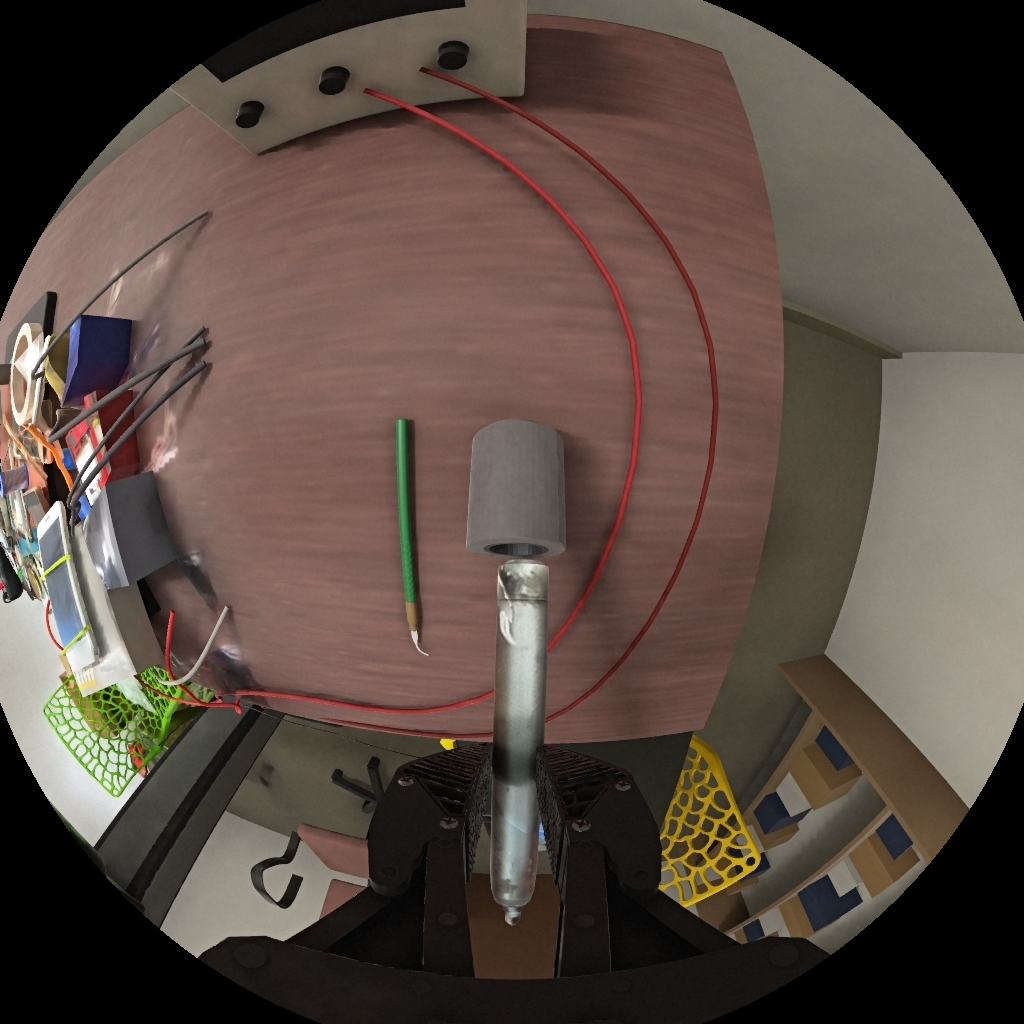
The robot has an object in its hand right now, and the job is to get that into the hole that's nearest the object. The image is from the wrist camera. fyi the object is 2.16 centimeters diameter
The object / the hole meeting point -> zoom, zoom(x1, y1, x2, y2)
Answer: zoom(430, 480, 700, 750)
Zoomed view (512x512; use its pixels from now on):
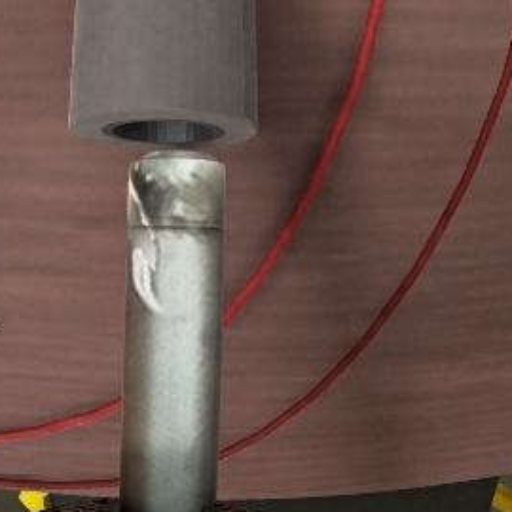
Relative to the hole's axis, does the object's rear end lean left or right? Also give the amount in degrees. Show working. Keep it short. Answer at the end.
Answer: Leading end at (177, 155)
50 mm back along its center line: (171, 377)
If it were straight, that would be at (173, 378)
The difference has a component of 1.8 px left
At about 4.58 px/mm, that's 1.8 / 4.58 = 0.4 mm
Its rear end leans asin(0.4 / 50) = 0° that way
So: 0°
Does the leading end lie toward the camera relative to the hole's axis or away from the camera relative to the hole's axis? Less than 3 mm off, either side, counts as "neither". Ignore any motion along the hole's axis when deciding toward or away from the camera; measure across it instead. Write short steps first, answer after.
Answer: Leading end at (177, 155), hole at (163, 132)
Gap along the axis ≈ 4.2 mm
Pushed straight in, it lands at (178, 137)
Its miss has a component of 4.7 px away from the camera
Scale that way ≈ 0.91 px/mm
Offset = 4.7 / 0.91 = 5.2 mm
So: Away
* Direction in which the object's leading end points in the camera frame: [0.03, -0.96, 0.27]
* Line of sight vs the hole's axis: 78°
